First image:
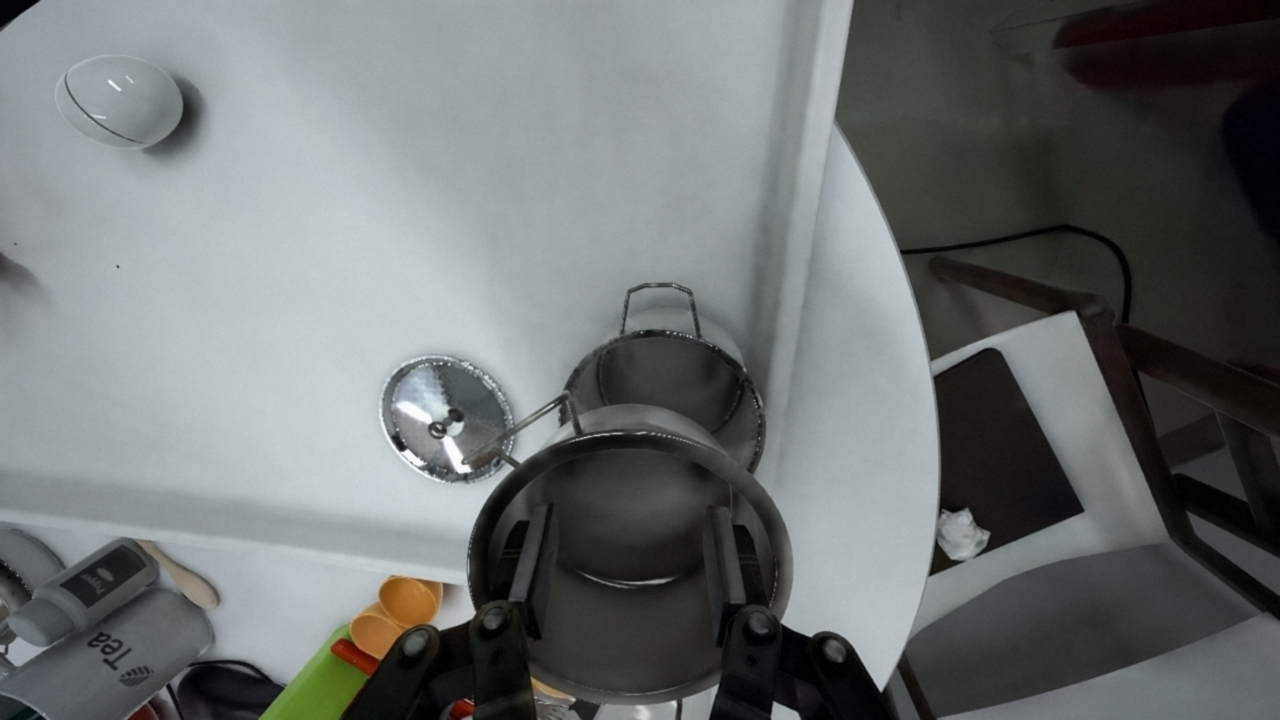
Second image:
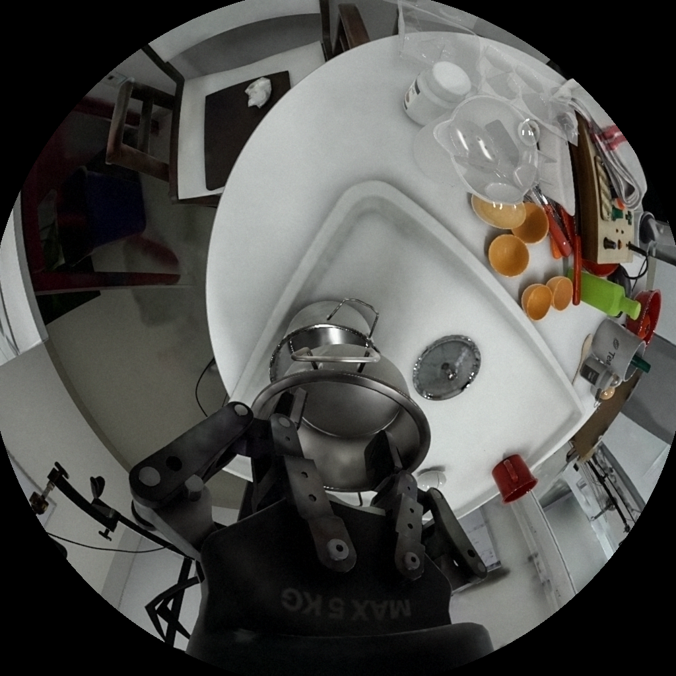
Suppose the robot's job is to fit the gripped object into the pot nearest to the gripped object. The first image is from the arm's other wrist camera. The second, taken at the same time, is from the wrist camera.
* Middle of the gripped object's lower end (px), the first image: (632, 500)
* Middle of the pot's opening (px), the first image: (659, 431)
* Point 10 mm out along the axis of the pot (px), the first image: (657, 442)
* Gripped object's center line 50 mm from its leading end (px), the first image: (629, 594)
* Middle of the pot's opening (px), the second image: (326, 378)
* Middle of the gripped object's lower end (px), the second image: (345, 397)
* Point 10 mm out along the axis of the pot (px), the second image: (326, 386)
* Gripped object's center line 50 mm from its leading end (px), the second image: (334, 456)
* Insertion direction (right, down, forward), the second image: [-0.01, -0.44, 0.90]
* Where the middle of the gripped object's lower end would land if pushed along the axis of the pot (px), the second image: (343, 370)
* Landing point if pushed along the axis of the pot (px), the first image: (643, 456)
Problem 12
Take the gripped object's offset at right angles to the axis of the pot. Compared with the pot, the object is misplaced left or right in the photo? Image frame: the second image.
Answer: Right
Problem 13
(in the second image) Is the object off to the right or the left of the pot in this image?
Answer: The right
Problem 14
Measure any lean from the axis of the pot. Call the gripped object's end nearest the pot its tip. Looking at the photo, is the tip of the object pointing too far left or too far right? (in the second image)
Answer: It's pointing too far right.
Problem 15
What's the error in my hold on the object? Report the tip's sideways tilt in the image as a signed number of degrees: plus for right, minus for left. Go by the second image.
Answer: 8°
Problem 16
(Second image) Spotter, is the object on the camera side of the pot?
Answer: Yes
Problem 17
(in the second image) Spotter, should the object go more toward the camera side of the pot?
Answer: No
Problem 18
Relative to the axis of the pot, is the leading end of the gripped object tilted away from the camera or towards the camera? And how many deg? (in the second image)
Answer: Away, 1°
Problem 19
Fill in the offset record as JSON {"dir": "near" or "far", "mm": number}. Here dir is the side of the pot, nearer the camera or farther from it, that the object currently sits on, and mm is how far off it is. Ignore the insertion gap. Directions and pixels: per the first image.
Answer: {"dir": "far", "mm": 15}
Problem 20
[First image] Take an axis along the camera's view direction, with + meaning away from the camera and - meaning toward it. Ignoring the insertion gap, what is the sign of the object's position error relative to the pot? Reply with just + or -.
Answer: +
